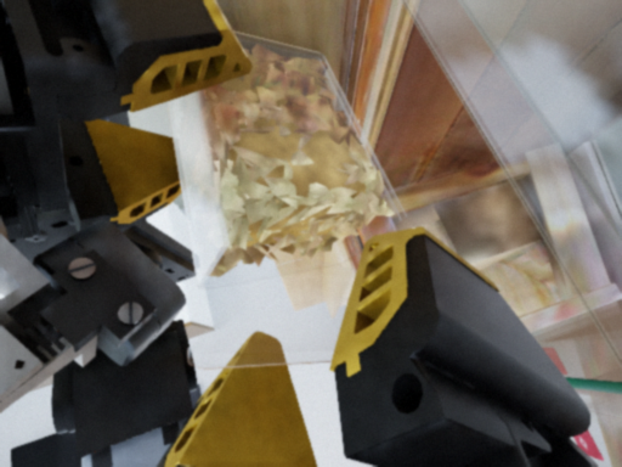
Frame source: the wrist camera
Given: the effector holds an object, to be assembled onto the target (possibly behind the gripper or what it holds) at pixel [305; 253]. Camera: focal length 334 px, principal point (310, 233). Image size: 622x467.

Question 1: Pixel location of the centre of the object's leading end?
(326, 318)
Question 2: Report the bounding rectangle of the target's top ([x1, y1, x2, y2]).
[193, 214, 416, 292]
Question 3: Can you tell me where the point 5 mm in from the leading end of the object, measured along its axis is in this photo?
(330, 330)
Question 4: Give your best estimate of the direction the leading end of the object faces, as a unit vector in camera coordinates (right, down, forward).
[-0.29, -0.77, 0.56]
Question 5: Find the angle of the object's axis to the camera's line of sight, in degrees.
70
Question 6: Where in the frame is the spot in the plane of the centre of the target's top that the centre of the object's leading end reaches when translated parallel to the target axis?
(301, 244)
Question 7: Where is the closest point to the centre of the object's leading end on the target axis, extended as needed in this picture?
(327, 320)
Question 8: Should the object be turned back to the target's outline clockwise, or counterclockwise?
counterclockwise
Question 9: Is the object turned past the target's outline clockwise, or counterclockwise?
clockwise
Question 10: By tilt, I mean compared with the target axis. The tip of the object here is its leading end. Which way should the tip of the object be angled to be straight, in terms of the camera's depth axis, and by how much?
Toward the camera, 15°
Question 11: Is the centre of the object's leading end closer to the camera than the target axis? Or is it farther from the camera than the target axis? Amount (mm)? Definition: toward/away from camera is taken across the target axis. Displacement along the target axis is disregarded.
14.5 mm closer
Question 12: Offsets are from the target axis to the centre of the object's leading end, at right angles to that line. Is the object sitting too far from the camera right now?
No
